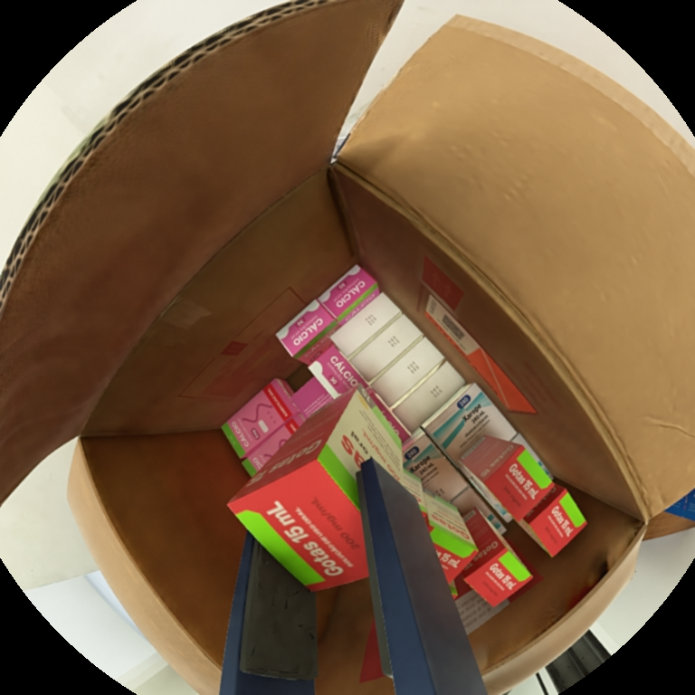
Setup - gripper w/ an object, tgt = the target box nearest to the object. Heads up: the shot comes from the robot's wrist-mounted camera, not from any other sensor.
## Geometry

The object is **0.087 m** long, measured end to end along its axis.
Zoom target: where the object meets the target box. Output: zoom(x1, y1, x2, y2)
zoom(230, 270, 530, 570)
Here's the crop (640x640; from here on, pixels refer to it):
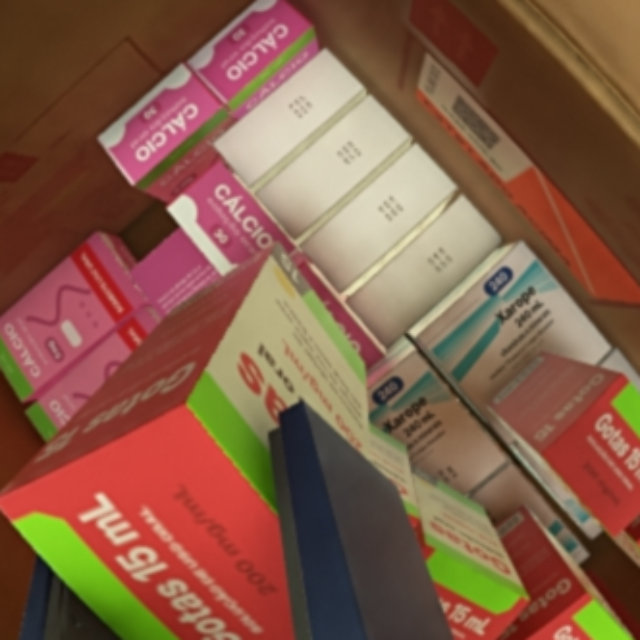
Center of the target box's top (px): (316, 333)
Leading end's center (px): (268, 337)
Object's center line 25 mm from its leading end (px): (253, 377)
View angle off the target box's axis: 6°
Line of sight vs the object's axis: 22°
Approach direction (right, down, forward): [0.20, 0.22, 0.95]
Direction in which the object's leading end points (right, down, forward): [0.15, -0.07, 0.99]
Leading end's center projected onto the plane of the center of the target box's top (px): (313, 321)
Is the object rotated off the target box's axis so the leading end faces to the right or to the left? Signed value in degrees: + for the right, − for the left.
-2
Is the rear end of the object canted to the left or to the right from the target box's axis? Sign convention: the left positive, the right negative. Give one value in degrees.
-2
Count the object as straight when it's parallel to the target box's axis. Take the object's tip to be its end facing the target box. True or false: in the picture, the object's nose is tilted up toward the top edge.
True
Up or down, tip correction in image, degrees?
Down 17°
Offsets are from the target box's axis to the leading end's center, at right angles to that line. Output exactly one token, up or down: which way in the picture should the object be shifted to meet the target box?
down
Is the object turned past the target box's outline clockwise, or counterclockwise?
clockwise
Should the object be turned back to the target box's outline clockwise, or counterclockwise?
counterclockwise
